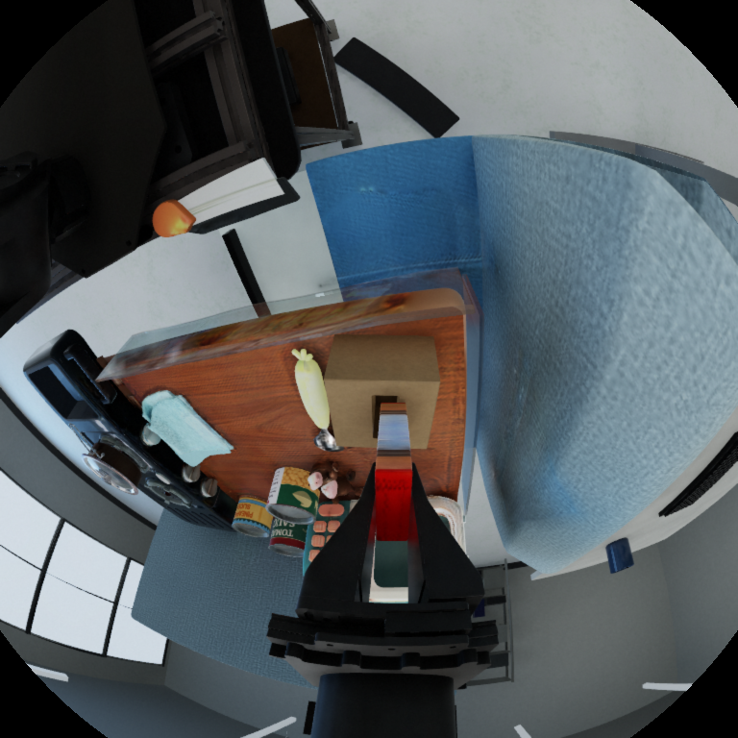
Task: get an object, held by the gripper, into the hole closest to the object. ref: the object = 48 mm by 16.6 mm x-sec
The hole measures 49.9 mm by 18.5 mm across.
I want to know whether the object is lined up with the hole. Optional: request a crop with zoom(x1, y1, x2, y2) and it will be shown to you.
zoom(270, 350, 540, 620)
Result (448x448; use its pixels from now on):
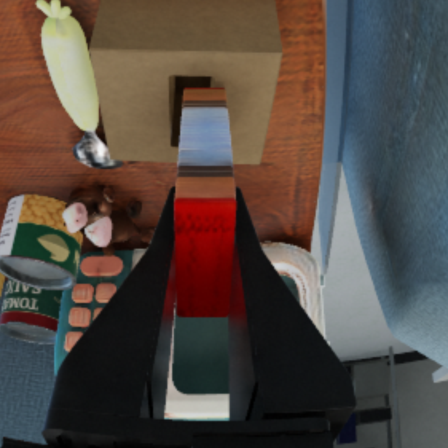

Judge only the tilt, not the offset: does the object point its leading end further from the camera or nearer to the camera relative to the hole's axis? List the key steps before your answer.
If it were straight, the object would be seen about 55° from end-on
It's seen about 30° from end-on
Its rear end leans 55 - 30 = 25° nearer to the camera, so its leading end points further from the camera
Answer: further

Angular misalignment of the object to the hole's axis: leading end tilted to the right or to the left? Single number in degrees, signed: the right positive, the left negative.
0

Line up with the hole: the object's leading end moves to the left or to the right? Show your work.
Leading end at (204, 139), hole at (191, 115)
Gap along the axis ≈ 12.9 mm
Pushed straight in, it lands at (204, 115)
Its miss has a component of 13.8 px to the right
Scale that way ≈ 2.33 px/mm
Offset = 13.8 / 2.33 = 5.9 mm
Answer: left
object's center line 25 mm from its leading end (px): (204, 172)
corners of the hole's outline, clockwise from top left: (168, 75), (215, 76), (210, 148), (170, 147)
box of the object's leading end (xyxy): [183, 86, 225, 186]
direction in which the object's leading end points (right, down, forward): [0.07, -0.31, 0.95]
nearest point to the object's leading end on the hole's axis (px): (190, 139)
